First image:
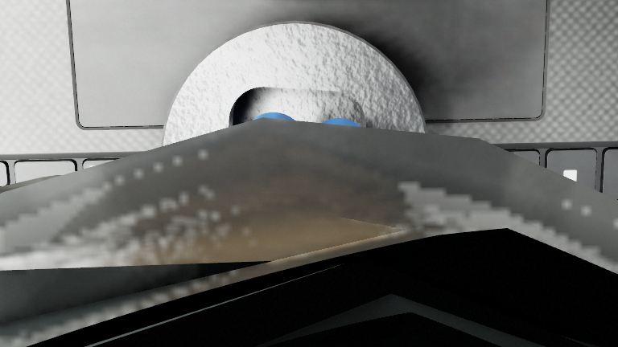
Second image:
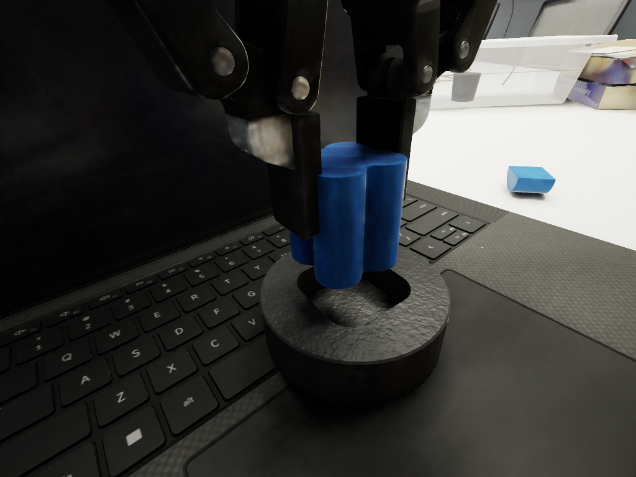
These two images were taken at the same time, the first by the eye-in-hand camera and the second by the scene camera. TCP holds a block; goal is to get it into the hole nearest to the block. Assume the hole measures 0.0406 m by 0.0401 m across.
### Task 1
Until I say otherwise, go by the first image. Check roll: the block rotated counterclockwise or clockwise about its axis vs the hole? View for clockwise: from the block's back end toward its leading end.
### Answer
Clockwise
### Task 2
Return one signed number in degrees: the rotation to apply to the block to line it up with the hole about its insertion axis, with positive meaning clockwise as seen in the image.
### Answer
-1.6
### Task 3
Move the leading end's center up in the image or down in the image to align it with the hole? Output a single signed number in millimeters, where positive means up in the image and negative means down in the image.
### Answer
3.7
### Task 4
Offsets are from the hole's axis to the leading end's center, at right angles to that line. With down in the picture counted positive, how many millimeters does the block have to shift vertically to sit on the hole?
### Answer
-3.7 mm
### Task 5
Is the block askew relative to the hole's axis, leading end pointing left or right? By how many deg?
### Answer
1.0° right
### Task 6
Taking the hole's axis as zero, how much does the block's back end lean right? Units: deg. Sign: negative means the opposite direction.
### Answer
-1.0
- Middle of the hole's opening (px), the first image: (295, 157)
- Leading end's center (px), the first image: (303, 178)
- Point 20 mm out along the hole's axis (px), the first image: (295, 170)
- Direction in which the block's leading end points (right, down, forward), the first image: [-0.01, -0.21, 0.98]
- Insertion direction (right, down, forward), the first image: [-0.02, -0.19, 0.98]
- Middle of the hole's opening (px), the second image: (352, 283)
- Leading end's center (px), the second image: (342, 256)
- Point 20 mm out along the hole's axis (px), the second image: (352, 244)
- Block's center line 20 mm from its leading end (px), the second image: (342, 212)
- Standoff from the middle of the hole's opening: 13.3 mm
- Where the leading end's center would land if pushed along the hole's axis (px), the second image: (342, 281)
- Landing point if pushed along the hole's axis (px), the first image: (302, 169)
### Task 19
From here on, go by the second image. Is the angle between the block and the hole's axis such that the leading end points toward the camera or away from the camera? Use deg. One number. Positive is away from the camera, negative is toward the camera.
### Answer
-1.4
